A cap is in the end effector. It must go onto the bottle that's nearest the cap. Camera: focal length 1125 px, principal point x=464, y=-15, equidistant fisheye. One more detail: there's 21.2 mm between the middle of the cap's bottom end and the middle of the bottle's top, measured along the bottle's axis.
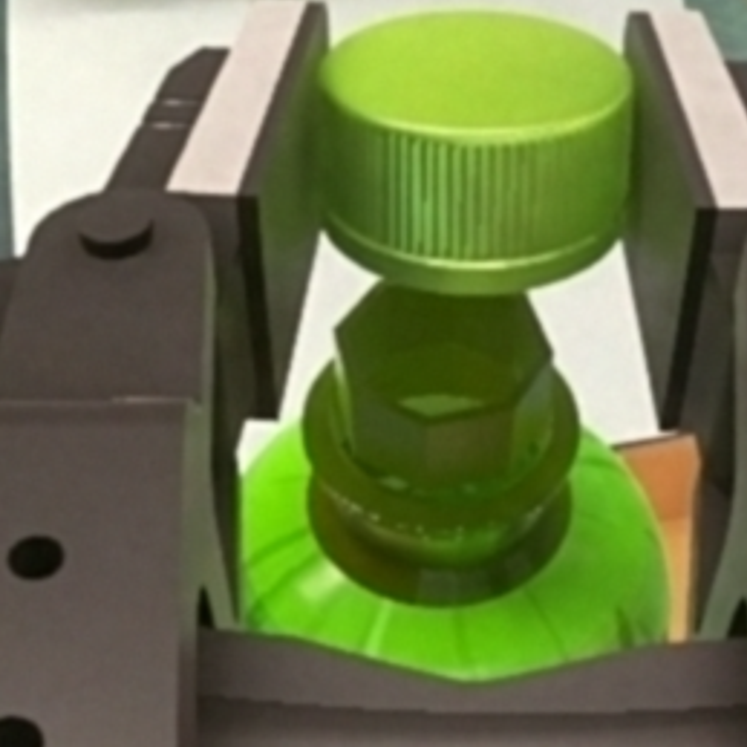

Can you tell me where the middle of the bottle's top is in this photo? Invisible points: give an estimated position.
x=442, y=341
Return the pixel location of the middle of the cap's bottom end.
x=472, y=208
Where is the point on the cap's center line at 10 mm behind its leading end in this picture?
x=474, y=117
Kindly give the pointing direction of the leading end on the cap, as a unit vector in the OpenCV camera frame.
[-0.02, 0.94, 0.33]
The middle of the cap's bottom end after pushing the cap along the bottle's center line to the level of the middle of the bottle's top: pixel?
x=466, y=352
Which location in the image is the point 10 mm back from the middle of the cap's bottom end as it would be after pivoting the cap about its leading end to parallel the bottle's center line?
x=475, y=127
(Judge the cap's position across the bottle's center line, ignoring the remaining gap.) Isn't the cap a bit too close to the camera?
Yes
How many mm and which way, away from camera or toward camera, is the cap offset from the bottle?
1.6 mm toward the camera.
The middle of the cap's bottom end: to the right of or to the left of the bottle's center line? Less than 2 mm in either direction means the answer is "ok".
Right
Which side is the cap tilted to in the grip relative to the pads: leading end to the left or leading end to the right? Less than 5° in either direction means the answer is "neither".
neither
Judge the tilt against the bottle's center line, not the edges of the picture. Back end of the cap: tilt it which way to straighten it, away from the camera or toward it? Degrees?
Toward the camera, 10°
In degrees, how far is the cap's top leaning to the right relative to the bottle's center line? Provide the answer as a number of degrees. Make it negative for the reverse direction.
-1
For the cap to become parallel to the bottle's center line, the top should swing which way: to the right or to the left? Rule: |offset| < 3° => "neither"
neither
